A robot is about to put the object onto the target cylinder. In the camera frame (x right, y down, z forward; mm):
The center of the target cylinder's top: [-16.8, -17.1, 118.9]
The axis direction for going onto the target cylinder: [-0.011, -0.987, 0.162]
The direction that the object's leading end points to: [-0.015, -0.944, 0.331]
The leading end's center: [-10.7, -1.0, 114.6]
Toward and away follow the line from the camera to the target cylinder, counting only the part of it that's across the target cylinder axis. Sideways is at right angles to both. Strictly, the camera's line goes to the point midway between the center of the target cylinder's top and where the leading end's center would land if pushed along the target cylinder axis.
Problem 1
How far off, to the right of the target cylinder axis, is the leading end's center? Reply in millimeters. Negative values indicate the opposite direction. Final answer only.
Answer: +5.7
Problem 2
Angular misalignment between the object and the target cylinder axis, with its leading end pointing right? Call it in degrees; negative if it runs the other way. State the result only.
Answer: +1
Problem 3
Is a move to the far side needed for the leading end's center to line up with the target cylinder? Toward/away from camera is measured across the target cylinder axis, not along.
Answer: yes
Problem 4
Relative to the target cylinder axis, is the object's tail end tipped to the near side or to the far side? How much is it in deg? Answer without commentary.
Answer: near side, 10°
